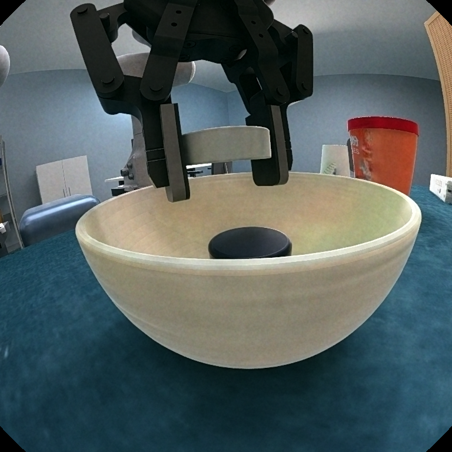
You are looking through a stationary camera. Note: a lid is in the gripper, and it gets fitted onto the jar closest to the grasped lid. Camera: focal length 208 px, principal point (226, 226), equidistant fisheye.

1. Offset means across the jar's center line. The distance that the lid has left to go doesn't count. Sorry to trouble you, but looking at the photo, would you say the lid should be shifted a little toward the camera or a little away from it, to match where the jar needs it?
toward
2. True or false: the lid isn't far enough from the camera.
False
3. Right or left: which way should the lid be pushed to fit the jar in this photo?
It should be pushed to the right.
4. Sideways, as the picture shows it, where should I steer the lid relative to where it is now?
Further right
